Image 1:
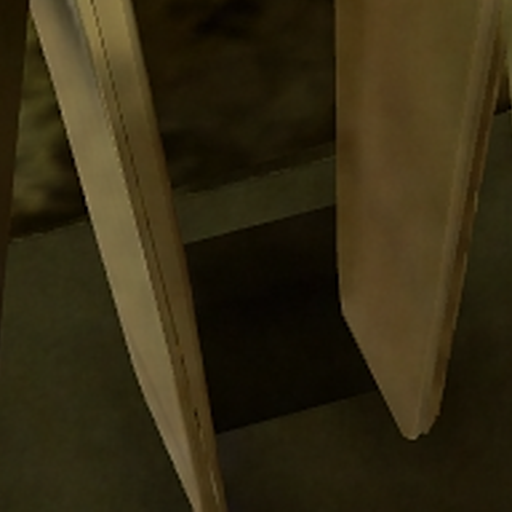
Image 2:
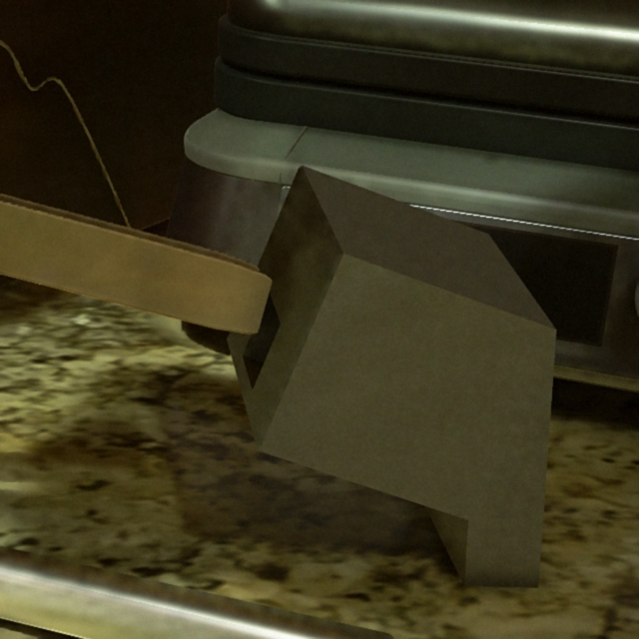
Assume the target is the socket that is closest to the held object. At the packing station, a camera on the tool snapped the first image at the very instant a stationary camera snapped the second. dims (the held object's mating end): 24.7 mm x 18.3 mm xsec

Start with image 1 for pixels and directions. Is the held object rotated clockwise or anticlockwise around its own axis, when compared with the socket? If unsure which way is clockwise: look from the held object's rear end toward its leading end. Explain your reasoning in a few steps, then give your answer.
Across its leading end, its midline runs from (175, 469) to (394, 362)
Matched to the socket, that would run from (168, 447) to (402, 383)
So it's rolled about 11° anticlockwise
Answer: Anticlockwise

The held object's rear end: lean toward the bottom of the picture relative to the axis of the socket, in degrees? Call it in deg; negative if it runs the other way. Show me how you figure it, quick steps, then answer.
Leading end at (286, 415)
50 mm back along its center line: (276, 263)
If it were straight, that would be at (280, 317)
The difference has a component of 55.1 px toward the top of the picture
At about 12.68 px/mm, that's 55.1 / 12.68 = 4.3 mm
Its rear end leans asin(4.3 / 50) = 5° that way, so its leading end points toward the bottom of the picture
Answer: -5

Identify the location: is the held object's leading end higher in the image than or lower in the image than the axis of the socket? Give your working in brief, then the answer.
Leading end at (286, 415), socket at (276, 316)
Gap along the axis ≈ 5.4 mm
Pushed straight in, it lands at (287, 423)
Its miss has a component of 106.7 px toward the bottom of the picture
Scale that way ≈ 9.69 px/mm
Offset = 106.7 / 9.69 = 11.0 mm
Answer: Lower

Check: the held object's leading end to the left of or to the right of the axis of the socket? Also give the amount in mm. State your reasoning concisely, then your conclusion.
Leading end at (286, 415), socket at (276, 316)
Gap along the axis ≈ 5.4 mm
Pushed straight in, it lands at (287, 423)
Its miss has a component of 11.9 px to the right
Scale that way ≈ 9.49 px/mm
Offset = 11.9 / 9.49 = 1.3 mm
Answer: Right, 1.3 mm

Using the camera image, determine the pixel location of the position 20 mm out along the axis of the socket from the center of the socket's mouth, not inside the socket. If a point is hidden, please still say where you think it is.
(273, 275)

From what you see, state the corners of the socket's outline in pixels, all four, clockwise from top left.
(133, 257), (371, 194), (422, 377), (176, 445)

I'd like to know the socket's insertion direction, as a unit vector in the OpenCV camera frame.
[-0.02, 0.40, 0.92]

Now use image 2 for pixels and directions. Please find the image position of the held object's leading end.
(258, 300)

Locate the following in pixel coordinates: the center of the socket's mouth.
(260, 340)

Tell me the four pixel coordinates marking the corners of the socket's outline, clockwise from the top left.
(269, 291), (280, 323), (252, 390), (242, 355)

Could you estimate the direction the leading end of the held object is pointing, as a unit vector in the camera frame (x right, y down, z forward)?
[0.95, 0.25, 0.21]

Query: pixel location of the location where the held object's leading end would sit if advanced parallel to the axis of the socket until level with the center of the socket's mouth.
(276, 306)

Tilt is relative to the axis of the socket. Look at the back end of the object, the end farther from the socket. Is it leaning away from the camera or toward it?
Away

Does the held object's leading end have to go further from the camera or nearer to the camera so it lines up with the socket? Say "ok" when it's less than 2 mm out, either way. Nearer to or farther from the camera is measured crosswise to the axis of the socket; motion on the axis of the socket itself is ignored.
Further

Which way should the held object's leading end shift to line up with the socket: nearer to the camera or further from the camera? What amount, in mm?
Further, 4.7 mm

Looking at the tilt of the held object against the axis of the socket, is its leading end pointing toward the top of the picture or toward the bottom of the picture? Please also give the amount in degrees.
Up, 4°

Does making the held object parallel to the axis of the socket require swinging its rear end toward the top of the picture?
Yes
